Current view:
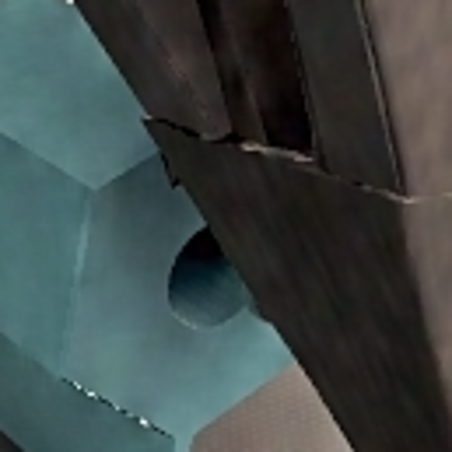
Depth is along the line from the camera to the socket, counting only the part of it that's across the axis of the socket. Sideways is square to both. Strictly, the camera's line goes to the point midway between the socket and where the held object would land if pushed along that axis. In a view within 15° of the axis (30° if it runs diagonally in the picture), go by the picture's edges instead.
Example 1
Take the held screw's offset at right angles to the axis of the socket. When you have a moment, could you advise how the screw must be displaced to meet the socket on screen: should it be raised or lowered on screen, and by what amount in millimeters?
Lowered, 2.1 mm
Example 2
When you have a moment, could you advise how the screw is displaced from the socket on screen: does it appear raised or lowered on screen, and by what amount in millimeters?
Raised, 2.1 mm
